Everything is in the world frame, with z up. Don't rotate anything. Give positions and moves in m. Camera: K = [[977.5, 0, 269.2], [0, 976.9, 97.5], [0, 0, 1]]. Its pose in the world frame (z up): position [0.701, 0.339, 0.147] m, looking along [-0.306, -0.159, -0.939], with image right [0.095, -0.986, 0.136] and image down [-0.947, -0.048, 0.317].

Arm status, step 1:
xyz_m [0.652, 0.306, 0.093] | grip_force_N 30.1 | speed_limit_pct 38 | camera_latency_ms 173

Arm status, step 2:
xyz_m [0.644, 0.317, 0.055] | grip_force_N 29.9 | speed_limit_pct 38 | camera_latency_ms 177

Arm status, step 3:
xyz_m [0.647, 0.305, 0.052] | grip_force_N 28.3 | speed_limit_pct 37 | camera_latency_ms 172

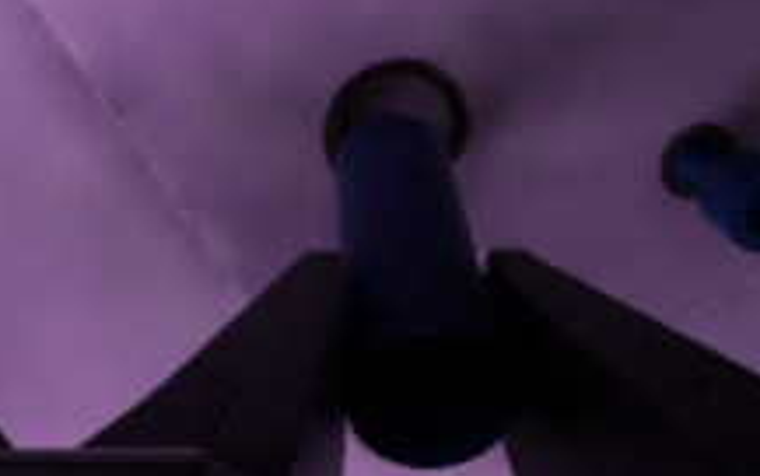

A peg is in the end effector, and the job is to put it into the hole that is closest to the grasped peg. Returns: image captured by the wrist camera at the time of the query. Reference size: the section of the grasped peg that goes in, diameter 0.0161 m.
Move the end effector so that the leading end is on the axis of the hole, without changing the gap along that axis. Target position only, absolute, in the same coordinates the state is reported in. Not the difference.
[0.649, 0.303, 0.052]
